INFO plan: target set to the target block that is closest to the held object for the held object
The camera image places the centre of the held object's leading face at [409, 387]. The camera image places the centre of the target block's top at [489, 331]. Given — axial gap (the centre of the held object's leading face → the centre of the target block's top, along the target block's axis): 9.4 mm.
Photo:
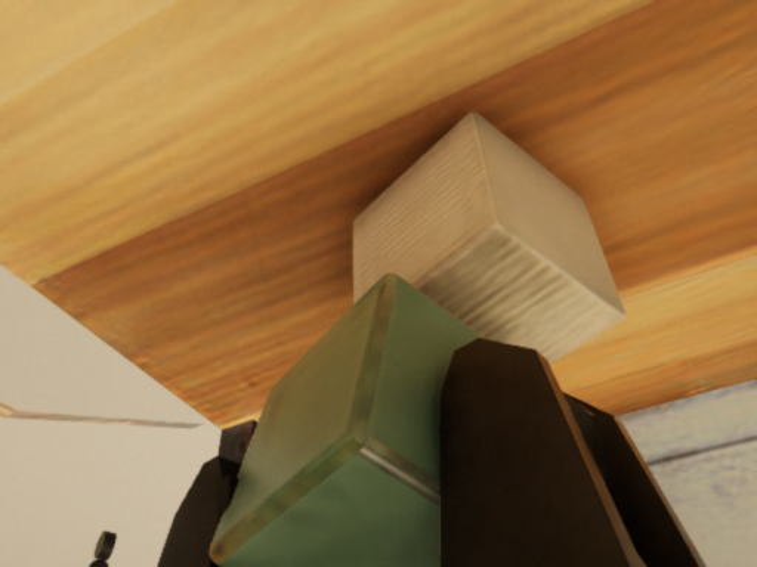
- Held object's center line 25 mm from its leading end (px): [387, 541]
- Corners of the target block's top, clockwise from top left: [350, 342], [499, 226], [631, 320], [482, 409]
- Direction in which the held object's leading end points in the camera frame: [0.14, -0.56, 0.81]
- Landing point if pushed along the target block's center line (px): [405, 335]
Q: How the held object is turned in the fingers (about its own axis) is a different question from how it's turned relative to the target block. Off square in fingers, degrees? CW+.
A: -12°
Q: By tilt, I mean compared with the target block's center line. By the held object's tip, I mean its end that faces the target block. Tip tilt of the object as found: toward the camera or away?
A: As found, the tip is tilted 13° away from the camera.
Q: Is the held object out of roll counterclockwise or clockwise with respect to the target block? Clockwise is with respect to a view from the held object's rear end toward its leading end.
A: Counterclockwise
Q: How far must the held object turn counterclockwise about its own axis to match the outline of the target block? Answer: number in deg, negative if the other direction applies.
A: -4
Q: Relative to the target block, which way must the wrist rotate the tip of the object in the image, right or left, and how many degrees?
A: Left, 8 degrees
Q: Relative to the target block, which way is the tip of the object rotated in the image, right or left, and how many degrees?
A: Right, 8 degrees
